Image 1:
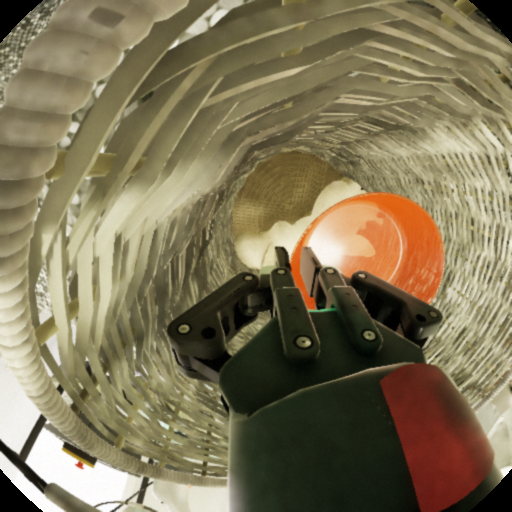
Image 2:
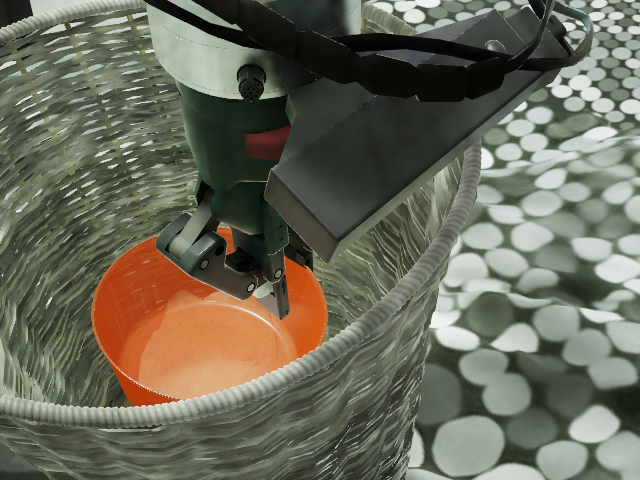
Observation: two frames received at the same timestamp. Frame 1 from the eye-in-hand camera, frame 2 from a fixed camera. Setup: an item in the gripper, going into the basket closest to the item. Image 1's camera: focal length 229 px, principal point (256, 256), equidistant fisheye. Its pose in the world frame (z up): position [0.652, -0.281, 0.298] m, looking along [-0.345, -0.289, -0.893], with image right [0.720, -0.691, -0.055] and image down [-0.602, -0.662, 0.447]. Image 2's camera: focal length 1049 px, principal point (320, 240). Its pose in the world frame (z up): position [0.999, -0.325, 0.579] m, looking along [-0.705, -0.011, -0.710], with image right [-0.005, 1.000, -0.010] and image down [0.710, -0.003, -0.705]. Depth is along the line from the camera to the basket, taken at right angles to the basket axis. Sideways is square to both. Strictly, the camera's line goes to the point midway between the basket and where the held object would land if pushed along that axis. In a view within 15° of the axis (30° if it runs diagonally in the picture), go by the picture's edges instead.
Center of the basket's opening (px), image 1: (332, 265)
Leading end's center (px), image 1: (355, 255)
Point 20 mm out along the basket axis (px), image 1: (338, 277)
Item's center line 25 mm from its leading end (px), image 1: (364, 268)
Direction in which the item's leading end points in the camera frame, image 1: [0.13, -0.38, 0.92]
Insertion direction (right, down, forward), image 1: [0.05, -0.45, 0.89]
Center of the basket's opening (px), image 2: (216, 344)
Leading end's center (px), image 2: (209, 365)
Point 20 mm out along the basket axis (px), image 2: (213, 320)
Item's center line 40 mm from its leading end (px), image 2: (210, 317)
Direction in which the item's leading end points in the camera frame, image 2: [-0.09, 0.71, 0.70]
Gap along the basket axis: 8 mm
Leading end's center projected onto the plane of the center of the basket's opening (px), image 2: (210, 375)
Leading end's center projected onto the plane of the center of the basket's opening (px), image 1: (352, 251)
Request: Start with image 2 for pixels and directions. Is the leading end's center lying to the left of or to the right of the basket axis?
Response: Left
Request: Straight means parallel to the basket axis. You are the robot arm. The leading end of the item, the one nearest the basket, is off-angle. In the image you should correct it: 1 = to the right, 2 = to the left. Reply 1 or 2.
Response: 1
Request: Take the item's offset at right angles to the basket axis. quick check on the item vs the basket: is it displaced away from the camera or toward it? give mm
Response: toward the camera, 21 mm
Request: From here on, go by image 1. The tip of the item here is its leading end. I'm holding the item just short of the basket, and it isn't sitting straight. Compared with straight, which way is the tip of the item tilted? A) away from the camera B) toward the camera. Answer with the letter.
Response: A
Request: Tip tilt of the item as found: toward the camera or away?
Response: As found, the tip is tilted 6° away from the camera.
